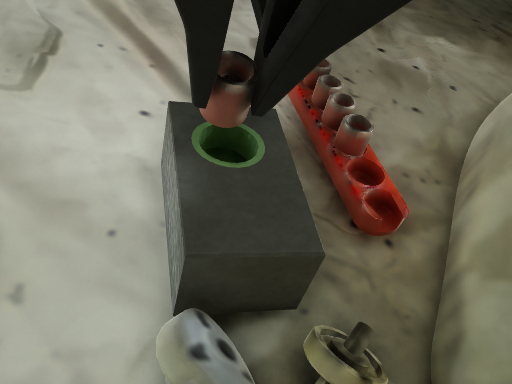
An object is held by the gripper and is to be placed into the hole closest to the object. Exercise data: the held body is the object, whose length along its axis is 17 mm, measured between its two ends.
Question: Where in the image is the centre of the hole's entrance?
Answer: (228, 142)
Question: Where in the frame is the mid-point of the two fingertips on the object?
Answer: (227, 97)
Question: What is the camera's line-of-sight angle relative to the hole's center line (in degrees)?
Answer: 50.5
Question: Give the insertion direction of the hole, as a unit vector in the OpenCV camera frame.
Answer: [-0.22, 0.68, 0.70]
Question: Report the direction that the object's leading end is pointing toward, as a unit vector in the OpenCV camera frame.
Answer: [-0.24, 0.51, 0.83]
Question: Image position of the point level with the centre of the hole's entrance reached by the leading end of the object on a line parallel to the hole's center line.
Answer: (217, 136)
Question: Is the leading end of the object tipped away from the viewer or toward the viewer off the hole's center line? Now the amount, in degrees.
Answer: 12.3° away
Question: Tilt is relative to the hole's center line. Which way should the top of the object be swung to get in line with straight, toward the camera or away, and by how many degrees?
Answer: Away from the camera, 12.3°
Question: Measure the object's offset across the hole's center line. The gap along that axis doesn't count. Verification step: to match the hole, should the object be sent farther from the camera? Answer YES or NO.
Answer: NO
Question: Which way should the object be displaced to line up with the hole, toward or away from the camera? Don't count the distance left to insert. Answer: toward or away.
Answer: toward
